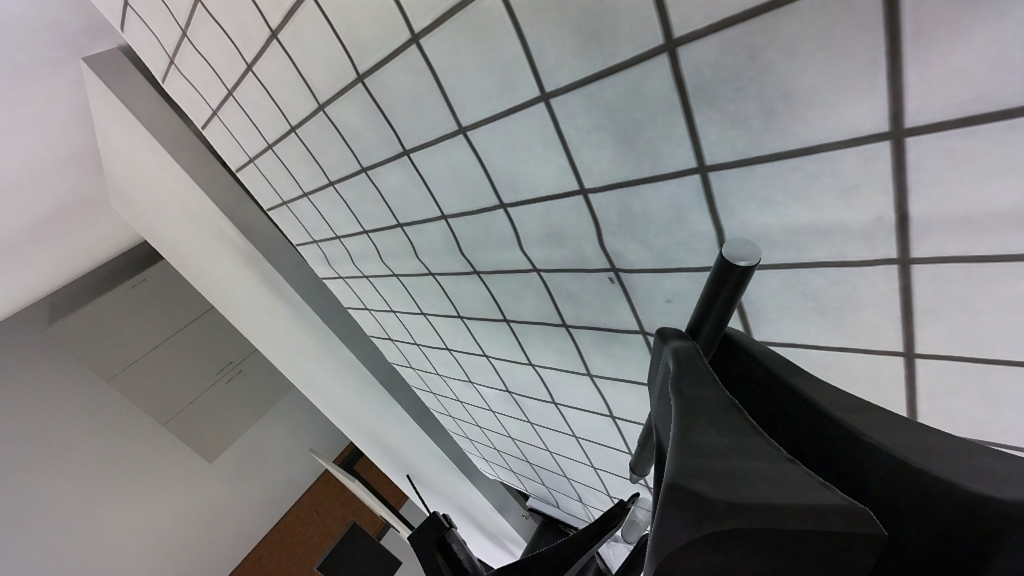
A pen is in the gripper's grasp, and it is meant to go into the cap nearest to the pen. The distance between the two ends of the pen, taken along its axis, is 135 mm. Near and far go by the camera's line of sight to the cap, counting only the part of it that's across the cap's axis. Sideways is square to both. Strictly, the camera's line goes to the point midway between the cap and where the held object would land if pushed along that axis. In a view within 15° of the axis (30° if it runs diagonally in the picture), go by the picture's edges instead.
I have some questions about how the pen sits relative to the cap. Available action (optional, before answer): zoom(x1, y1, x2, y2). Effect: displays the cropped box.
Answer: zoom(560, 440, 680, 560)
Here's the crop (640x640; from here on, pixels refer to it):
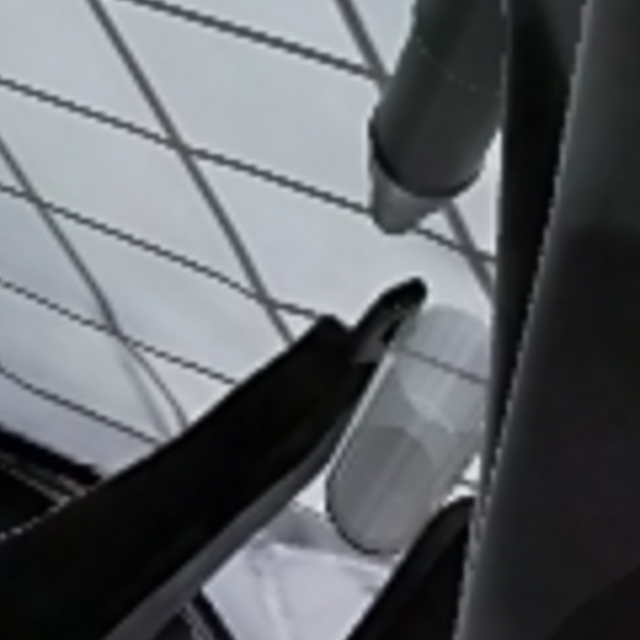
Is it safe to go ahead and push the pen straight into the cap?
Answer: No. Shift the pen 9.2 mm right and 5.3 mm closer to the camera. Then guide it straight in.
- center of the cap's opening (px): (453, 369)
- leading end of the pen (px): (391, 215)
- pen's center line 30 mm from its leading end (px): (461, 65)
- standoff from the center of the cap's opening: 6.8 mm
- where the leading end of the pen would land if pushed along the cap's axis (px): (378, 243)
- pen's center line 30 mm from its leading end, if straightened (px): (457, 70)
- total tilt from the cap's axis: 1 degree
